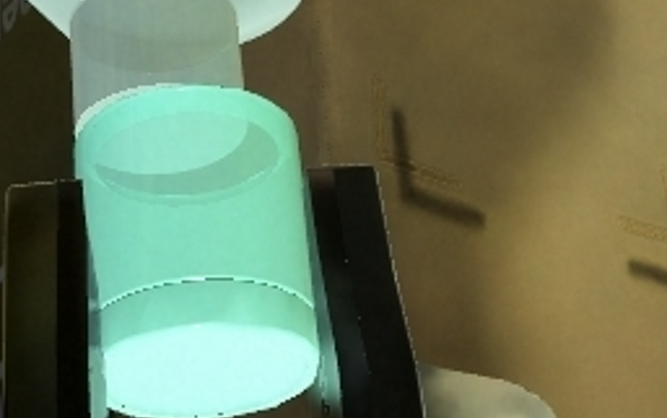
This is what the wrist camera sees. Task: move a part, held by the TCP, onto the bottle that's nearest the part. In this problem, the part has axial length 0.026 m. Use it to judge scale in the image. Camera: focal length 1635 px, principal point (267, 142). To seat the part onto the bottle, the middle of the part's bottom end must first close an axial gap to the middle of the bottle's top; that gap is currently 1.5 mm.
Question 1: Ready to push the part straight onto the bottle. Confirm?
No. Shift the part 2.3 mm to the left. Then slide it straight on.
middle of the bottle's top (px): (161, 131)
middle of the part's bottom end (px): (185, 143)
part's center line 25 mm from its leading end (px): (203, 372)
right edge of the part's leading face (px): (296, 135)
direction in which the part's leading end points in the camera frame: [-0.09, -0.85, 0.51]
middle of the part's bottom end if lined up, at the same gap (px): (162, 143)
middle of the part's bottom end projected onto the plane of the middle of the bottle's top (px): (184, 131)
